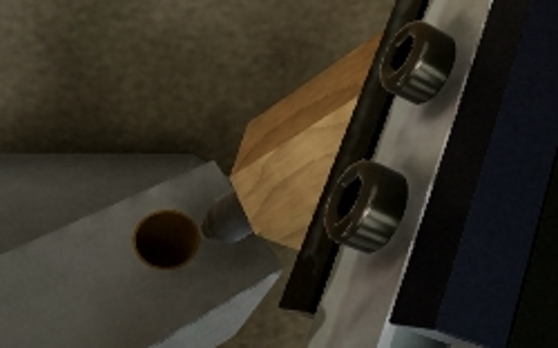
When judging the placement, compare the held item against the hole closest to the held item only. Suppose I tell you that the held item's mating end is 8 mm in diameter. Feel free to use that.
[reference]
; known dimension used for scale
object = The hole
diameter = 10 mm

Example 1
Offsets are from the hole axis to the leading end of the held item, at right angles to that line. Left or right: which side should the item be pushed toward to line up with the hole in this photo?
left

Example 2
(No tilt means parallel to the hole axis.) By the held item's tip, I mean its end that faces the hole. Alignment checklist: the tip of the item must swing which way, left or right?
right

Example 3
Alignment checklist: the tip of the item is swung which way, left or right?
left

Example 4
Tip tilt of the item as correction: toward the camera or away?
As correction, the tip should be tilted 7° toward the camera.

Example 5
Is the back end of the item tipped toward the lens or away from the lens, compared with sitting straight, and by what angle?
Toward the lens, 7°

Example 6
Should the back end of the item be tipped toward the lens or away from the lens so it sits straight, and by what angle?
Away from the lens, 7°

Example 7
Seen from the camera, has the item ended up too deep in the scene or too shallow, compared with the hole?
Too deep
